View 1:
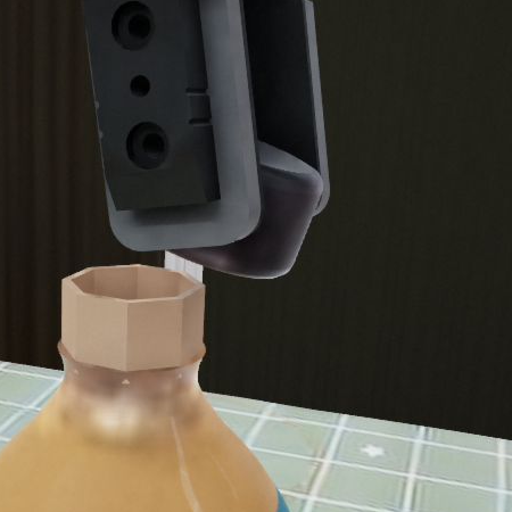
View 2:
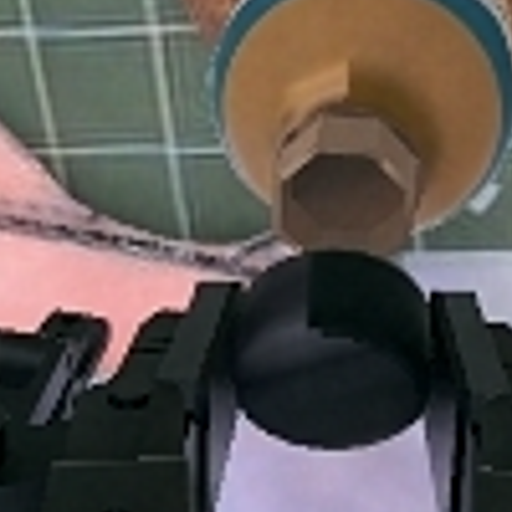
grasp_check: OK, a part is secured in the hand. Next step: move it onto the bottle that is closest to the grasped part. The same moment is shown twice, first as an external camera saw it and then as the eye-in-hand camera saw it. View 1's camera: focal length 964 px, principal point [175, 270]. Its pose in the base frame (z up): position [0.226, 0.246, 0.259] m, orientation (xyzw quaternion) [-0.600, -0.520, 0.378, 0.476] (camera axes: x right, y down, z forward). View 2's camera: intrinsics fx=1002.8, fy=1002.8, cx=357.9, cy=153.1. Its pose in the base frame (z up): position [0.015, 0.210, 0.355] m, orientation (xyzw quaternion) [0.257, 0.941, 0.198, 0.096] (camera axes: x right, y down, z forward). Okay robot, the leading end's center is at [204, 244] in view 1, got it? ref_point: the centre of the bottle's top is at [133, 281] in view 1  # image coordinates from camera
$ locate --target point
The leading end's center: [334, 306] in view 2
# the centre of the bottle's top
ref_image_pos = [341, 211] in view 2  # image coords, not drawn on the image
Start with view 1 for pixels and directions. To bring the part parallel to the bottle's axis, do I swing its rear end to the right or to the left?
left

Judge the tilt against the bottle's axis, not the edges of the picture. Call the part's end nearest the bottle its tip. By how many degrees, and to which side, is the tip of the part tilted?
16° to the left

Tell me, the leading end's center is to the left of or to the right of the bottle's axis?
right

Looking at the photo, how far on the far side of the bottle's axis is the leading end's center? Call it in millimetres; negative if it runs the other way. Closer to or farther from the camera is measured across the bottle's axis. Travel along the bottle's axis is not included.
-5.0

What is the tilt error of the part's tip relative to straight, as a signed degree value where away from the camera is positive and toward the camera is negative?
+2°
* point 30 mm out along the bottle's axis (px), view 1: [138, 106]
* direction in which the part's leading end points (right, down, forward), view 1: [-0.32, 0.91, 0.28]
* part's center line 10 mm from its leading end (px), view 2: [333, 357]
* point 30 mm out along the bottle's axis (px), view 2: [320, 317]
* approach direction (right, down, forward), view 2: [0.08, -0.42, 0.90]
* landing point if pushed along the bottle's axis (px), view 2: [339, 278]
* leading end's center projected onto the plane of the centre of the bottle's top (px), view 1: [201, 292]

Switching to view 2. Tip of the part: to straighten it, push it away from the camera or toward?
Away

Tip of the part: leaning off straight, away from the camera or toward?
Toward

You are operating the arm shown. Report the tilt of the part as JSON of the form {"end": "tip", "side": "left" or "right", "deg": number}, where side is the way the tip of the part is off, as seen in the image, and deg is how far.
{"end": "tip", "side": "left", "deg": 7}

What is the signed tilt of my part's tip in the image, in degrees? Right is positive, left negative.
-7°
